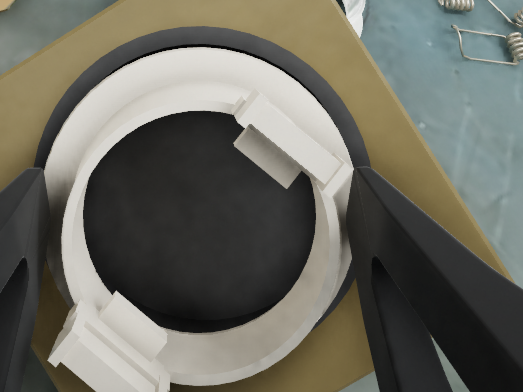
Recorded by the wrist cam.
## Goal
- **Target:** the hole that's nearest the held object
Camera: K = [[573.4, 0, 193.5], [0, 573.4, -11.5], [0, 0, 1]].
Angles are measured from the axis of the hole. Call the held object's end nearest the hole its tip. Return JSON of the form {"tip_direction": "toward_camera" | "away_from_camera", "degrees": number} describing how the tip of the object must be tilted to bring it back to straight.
{"tip_direction": "toward_camera", "degrees": 5}

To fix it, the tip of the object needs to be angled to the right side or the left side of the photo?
It needs to be angled to the right side.

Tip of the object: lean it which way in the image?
Right

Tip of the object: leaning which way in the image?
Left
